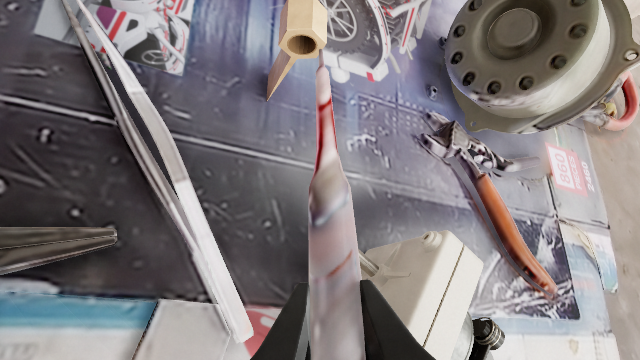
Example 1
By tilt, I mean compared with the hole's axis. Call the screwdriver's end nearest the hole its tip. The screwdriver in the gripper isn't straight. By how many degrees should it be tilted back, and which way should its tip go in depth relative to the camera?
4.6°, tip toward the camera

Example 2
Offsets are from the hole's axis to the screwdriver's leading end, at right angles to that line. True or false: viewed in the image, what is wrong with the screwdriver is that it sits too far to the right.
True

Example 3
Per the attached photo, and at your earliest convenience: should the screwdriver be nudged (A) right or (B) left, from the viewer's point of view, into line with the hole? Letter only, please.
B

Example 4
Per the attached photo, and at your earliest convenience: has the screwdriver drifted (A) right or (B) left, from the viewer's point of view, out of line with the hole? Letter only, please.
A

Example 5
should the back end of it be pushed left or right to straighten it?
left
